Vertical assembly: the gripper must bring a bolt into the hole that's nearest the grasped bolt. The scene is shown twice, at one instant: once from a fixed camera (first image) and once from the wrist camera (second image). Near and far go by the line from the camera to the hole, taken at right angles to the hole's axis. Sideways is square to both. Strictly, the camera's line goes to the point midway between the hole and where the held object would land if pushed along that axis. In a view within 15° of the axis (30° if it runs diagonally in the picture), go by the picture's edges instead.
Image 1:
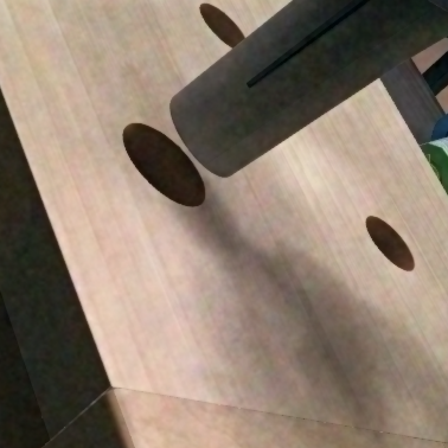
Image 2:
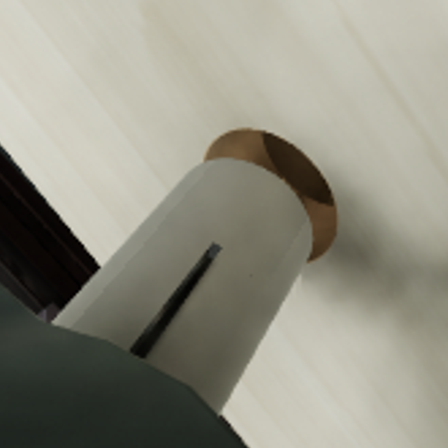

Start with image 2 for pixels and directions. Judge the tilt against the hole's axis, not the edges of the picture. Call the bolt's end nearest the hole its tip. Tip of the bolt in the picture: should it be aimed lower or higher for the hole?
lower
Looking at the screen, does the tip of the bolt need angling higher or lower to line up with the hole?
Lower
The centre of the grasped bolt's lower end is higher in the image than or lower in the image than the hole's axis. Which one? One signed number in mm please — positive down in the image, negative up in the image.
-0.1
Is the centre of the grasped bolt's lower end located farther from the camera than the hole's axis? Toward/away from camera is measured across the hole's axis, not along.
no
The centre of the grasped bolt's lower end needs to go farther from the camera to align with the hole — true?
yes
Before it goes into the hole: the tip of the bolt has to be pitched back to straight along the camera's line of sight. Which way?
Toward the lens
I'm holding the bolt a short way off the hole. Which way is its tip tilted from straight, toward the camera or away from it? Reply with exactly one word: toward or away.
away
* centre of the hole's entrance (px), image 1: [164, 164]
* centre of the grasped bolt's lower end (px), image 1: [200, 137]
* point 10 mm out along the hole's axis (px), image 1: [209, 119]
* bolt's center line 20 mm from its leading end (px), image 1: [309, 57]
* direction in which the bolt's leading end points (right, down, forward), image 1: [-0.73, 0.48, 0.49]
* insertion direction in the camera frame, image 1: [-0.63, 0.57, 0.53]
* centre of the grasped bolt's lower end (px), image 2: [245, 221]
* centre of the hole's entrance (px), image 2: [268, 199]
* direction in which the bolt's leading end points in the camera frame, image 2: [0.32, -0.61, 0.72]
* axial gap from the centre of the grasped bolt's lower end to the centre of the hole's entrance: 6.3 mm
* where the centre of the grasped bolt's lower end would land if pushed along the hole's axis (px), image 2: [277, 188]
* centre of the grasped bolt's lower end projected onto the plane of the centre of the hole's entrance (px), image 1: [172, 165]
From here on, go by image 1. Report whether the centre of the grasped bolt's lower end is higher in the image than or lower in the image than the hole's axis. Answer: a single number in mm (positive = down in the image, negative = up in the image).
0.9
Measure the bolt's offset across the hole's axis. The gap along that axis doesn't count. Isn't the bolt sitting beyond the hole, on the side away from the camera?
Yes
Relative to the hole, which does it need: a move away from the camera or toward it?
toward
